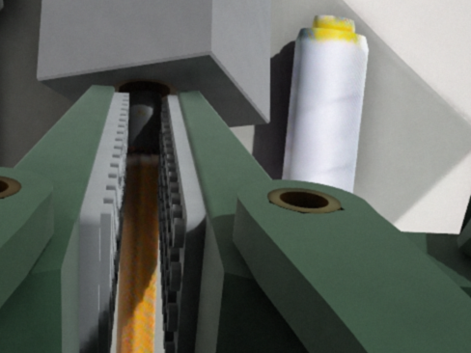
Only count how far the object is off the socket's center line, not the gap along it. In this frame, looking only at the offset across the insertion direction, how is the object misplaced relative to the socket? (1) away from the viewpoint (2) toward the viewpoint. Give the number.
2
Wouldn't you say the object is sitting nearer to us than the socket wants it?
Yes
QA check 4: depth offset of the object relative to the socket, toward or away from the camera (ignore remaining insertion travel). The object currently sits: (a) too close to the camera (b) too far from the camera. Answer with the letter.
a
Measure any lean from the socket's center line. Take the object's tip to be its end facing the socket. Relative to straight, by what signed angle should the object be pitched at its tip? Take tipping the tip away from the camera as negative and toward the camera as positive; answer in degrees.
-10°
